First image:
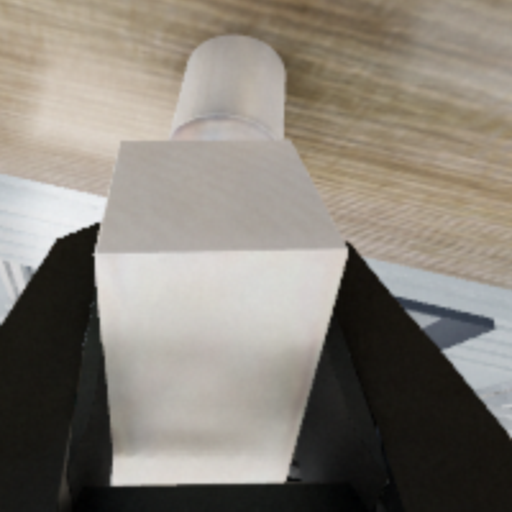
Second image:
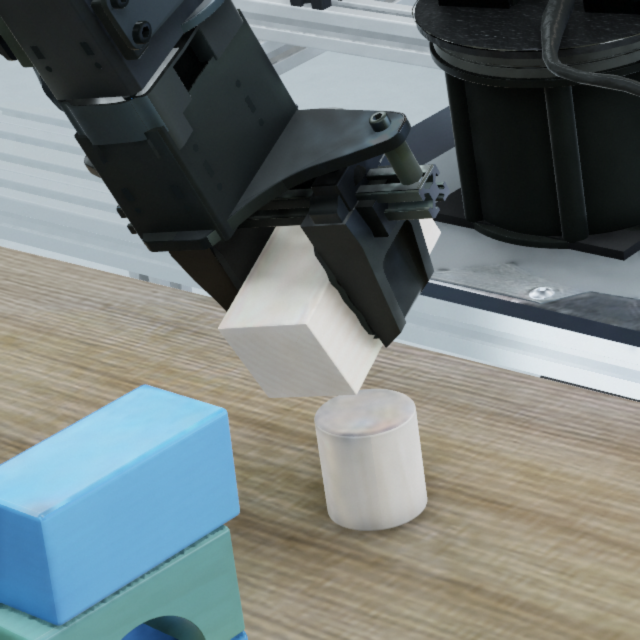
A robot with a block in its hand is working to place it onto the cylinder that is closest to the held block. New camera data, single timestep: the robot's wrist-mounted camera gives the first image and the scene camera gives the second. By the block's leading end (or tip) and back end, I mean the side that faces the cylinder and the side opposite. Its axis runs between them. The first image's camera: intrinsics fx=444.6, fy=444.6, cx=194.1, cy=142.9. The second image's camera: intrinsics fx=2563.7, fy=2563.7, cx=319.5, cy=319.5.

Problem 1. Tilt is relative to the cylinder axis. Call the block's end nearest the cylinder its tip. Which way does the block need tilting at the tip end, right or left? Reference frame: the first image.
Right

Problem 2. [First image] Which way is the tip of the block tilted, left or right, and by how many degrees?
Left, 10 degrees

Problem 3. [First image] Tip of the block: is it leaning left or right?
Left.

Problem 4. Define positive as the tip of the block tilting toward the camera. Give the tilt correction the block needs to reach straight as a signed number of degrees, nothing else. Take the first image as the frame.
22

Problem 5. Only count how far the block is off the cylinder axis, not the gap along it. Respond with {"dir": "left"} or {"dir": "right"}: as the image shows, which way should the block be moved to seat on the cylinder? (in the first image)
{"dir": "right"}

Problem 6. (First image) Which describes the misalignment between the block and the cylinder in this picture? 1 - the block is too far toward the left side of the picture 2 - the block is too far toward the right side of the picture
1
